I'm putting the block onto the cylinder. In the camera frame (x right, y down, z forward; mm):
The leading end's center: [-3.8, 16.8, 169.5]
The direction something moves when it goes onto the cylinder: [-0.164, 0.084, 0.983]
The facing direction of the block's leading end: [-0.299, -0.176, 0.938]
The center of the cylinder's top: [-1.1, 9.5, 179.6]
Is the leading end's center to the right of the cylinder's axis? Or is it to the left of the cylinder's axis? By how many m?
left, 0.0042 m
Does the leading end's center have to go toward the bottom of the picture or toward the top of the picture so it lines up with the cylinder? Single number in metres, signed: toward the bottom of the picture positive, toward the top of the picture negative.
-0.0081
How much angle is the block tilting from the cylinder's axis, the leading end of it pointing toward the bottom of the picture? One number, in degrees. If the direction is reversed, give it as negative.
-15
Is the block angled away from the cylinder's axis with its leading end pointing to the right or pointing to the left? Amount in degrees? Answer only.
left, 8°
